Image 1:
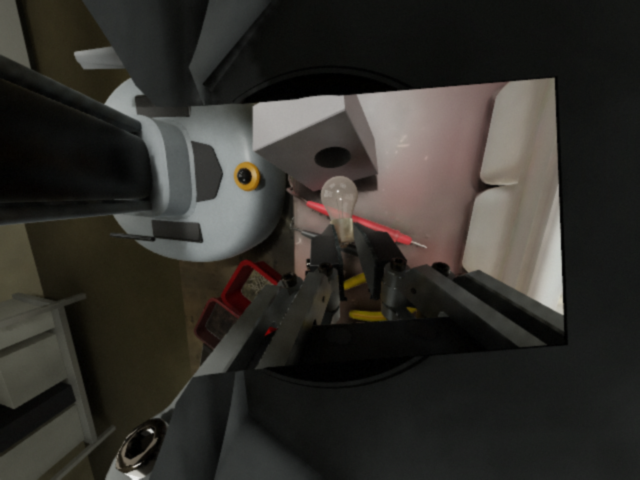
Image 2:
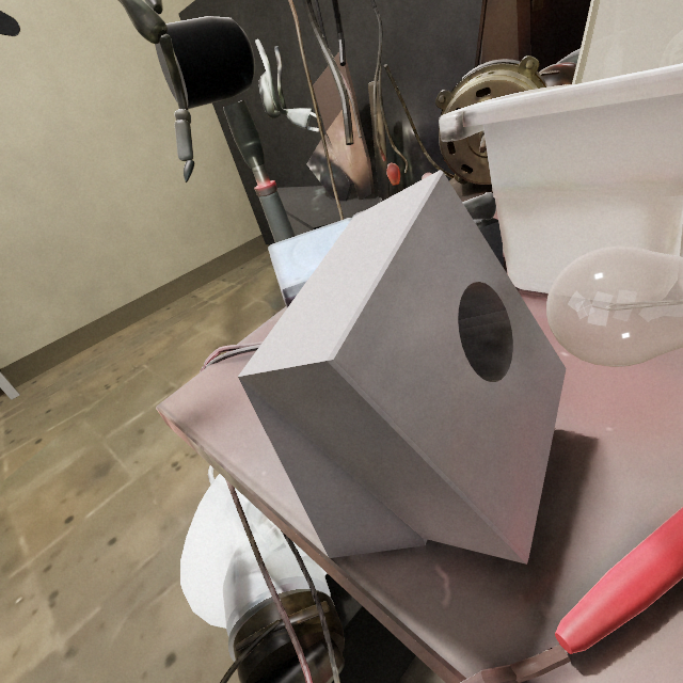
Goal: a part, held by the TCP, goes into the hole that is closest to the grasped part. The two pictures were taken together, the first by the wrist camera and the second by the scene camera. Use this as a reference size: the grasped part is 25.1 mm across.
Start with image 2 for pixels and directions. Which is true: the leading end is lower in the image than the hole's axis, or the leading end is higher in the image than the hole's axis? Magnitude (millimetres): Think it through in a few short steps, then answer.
Leading end at (549, 312), hole at (487, 331)
Gap along the axis ≈ 15.0 mm
Pushed straight in, it lands at (489, 323)
Its miss has a component of 7.3 px toward the top of the picture
Scale that way ≈ 3.91 px/mm
Offset = 7.3 / 3.91 = 1.9 mm
Answer: Higher, 1.9 mm

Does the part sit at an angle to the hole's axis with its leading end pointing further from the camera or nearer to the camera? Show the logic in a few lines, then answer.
If it were straight, the part would be seen about 68° from end-on
It's seen about 72° from end-on
Its rear end leans 72 - 68 = 4° further from the camera, so its leading end points nearer to the camera
Answer: Nearer

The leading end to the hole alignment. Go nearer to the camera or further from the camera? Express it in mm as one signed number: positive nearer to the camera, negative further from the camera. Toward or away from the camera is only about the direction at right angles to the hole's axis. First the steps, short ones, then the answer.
Image 2: leading end at (549, 312), hole at (487, 331)
Image 1: leading end at (337, 177), hole at (332, 158)
Let g be the gap along the axis, d the offset away from image 2's camera, and s the offset downward in image 2
s ≈ -1.9 mm
In image 2 it looks 14.0 mm out along the axis: 0.88 g + 0.48 d = 14.0
In image 1 it looks 2.4 mm across the axis (right is positive): 0.95 d - 0.32 s = 2.4
Solving: g = 14.9 mm, d = 1.9 mm
Answer: 1.9
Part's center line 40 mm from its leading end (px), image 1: (342, 235)
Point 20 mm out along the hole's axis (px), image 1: (334, 185)
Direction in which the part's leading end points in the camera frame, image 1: [-0.09, -1.00, 0.03]
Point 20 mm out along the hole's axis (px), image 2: (570, 316)
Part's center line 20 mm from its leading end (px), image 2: (656, 303)
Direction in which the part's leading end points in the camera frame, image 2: [-0.72, 0.03, 0.70]
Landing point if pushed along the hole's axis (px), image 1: (335, 157)

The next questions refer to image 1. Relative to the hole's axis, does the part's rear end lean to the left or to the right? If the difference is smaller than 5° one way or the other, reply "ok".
ok
